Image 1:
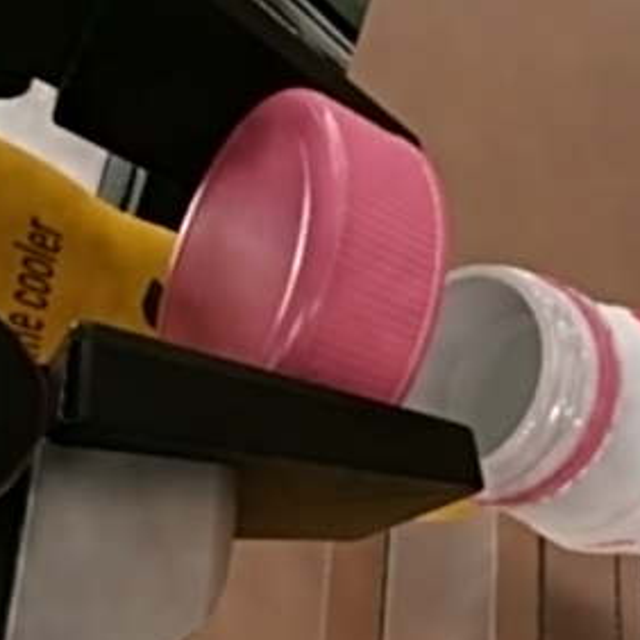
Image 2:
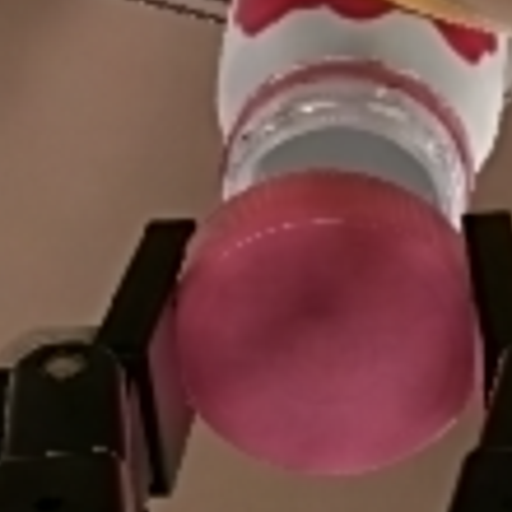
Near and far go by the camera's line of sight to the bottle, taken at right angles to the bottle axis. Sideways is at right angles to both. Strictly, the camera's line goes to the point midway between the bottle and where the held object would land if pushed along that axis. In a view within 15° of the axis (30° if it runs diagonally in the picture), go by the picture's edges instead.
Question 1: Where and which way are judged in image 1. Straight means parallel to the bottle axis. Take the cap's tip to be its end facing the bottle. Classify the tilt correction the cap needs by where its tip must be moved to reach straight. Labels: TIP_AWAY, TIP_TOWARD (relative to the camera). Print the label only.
TIP_AWAY
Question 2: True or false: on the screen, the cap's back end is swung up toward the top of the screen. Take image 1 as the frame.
False
